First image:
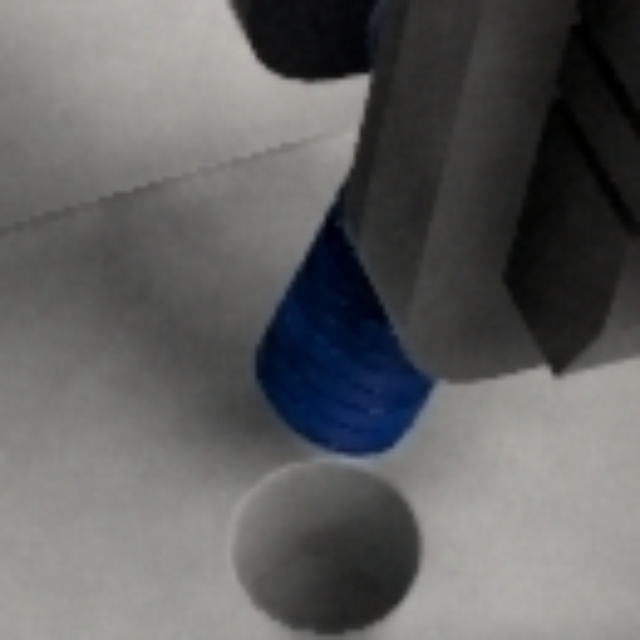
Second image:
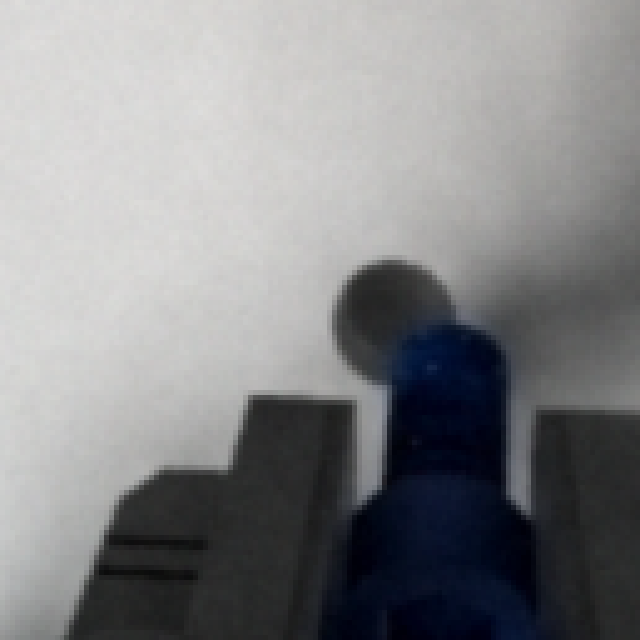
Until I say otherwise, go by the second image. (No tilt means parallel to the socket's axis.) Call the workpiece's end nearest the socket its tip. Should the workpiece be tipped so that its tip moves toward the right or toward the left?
Its tip should move toward the right.
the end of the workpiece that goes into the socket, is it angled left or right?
left
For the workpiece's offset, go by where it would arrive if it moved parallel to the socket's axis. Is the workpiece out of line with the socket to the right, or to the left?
right
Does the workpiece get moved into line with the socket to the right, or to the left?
left
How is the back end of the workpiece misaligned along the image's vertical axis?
Tilted down
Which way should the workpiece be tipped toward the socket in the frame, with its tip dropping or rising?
dropping
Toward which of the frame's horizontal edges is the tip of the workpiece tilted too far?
Toward the top edge
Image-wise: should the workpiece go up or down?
Up
